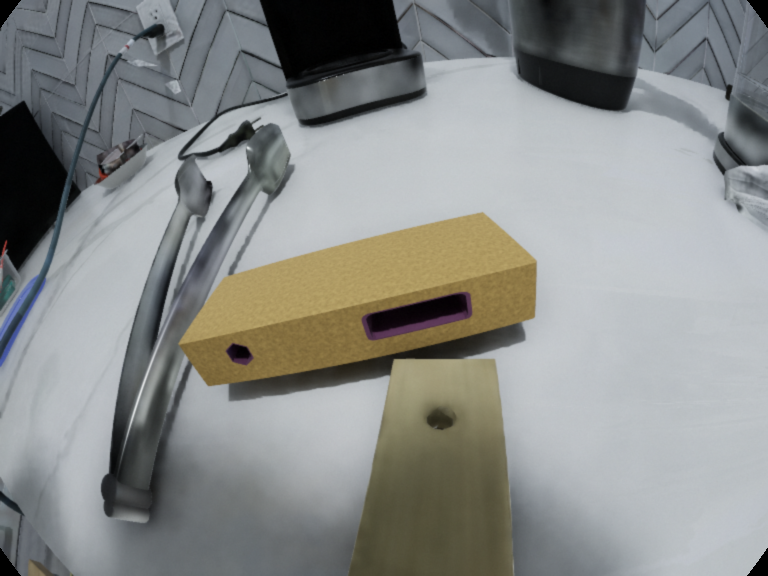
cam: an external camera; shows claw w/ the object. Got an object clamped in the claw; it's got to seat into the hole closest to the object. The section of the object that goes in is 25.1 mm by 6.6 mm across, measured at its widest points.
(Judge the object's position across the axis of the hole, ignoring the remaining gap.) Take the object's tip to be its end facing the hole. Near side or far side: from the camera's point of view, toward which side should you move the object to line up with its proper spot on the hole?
Near side

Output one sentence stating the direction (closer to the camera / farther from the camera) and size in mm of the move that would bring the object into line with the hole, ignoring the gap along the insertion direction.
Move it 7.9 mm closer to the camera.

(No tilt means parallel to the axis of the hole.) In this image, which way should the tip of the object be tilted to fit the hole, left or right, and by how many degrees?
Left, 10 degrees

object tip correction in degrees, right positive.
-10

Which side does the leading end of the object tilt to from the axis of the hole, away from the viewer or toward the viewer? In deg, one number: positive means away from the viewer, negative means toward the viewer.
10

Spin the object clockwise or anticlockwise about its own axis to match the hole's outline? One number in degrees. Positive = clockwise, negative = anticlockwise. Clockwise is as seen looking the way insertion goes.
-9

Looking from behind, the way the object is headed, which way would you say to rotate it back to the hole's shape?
Counterclockwise.

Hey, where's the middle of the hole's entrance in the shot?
(418, 316)

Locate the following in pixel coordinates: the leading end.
(444, 366)

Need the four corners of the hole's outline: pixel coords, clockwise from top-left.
(364, 315), (465, 291), (468, 317), (372, 339)

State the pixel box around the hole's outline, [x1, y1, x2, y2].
[364, 291, 468, 339]

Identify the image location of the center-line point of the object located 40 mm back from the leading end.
(440, 515)

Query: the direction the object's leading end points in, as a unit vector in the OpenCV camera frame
[0.16, -0.39, 0.91]

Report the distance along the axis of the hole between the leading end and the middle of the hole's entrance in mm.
12.5 mm

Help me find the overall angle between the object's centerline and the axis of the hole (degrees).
15 degrees
